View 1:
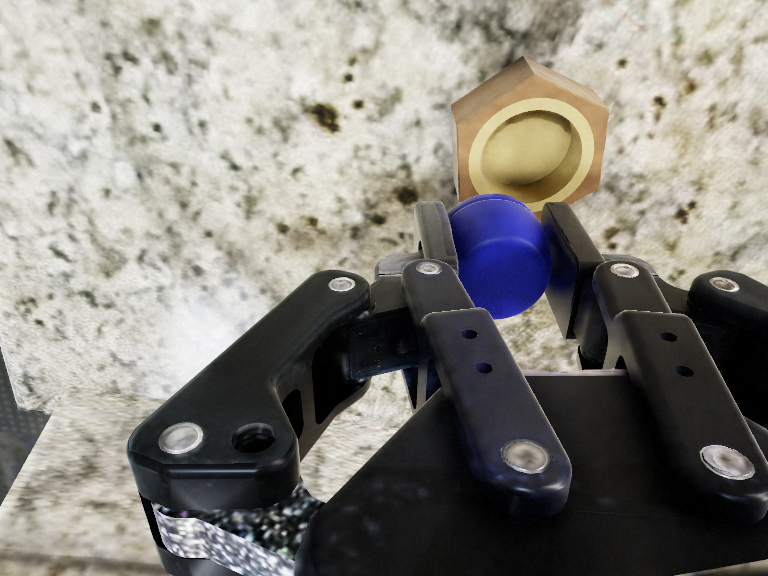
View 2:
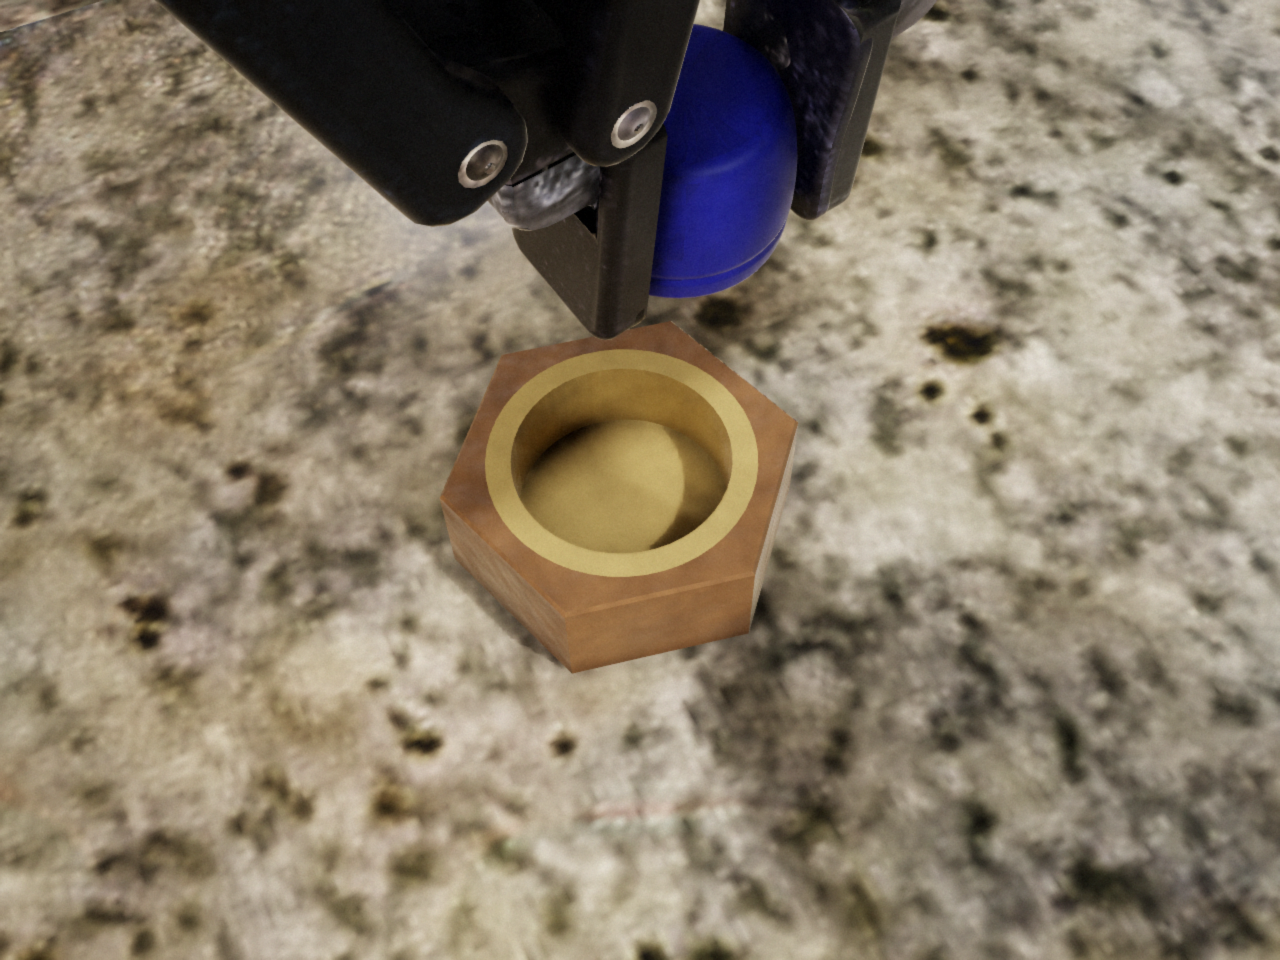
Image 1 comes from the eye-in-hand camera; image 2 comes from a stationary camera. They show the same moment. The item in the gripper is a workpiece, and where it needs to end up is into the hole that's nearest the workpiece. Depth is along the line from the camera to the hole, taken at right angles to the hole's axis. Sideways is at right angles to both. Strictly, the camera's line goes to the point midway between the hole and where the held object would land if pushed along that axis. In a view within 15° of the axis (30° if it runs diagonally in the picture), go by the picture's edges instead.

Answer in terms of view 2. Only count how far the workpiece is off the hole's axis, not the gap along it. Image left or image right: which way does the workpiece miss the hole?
Image right

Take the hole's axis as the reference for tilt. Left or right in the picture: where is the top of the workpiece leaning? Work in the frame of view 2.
Right

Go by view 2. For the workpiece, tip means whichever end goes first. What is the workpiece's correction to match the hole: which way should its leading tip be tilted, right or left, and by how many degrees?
Right, 3 degrees

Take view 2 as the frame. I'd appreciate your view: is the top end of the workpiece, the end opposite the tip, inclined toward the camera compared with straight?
Yes

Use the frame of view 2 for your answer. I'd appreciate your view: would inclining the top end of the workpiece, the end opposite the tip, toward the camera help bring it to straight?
No

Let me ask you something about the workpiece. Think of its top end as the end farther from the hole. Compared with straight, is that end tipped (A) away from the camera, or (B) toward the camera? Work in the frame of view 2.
B

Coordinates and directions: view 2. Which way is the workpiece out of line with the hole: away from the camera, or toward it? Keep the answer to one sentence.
It is out of line away from the camera.

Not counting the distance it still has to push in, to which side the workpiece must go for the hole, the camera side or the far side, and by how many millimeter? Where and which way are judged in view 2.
To the camera side, 19.1 mm.
